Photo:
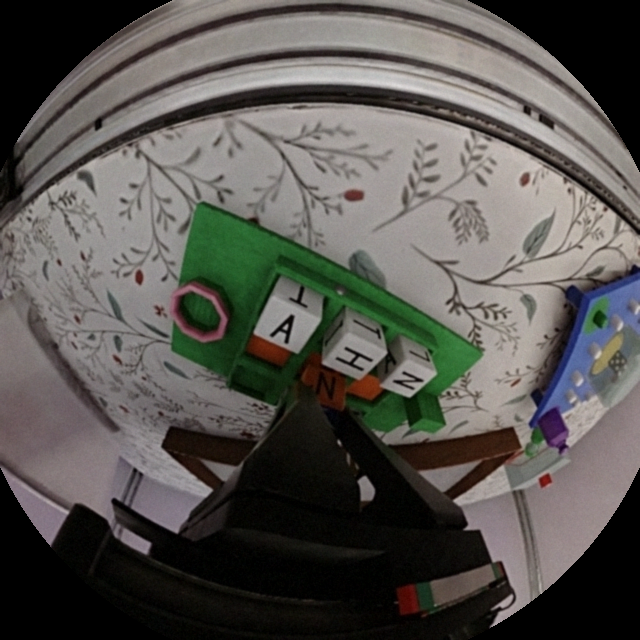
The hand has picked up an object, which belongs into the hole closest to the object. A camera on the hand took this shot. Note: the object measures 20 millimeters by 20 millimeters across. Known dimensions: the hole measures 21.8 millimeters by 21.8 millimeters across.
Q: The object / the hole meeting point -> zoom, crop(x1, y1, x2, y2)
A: crop(260, 320, 370, 430)
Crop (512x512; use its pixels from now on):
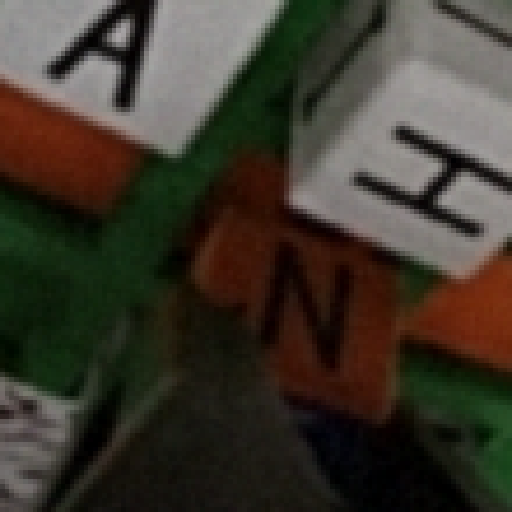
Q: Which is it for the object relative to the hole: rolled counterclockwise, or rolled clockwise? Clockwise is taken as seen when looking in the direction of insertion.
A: Counterclockwise
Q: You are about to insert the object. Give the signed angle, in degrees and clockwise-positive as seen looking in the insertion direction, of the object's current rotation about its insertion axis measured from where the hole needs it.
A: -6°
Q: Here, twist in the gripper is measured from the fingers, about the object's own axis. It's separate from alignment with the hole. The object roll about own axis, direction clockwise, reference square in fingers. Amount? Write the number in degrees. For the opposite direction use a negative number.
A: -13
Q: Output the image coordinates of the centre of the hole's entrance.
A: [286, 253]
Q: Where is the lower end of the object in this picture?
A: [282, 290]
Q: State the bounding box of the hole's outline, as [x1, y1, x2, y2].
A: [148, 146, 432, 342]
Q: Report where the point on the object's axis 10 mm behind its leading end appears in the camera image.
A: [268, 361]
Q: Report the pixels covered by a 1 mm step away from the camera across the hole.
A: 6.0
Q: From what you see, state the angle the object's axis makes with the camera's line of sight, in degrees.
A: 48°
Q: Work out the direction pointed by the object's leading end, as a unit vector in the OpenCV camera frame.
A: [0.14, -0.53, 0.84]
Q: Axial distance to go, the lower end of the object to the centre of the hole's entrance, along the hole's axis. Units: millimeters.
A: 6 mm
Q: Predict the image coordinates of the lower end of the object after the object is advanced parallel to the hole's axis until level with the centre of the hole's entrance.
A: [285, 250]
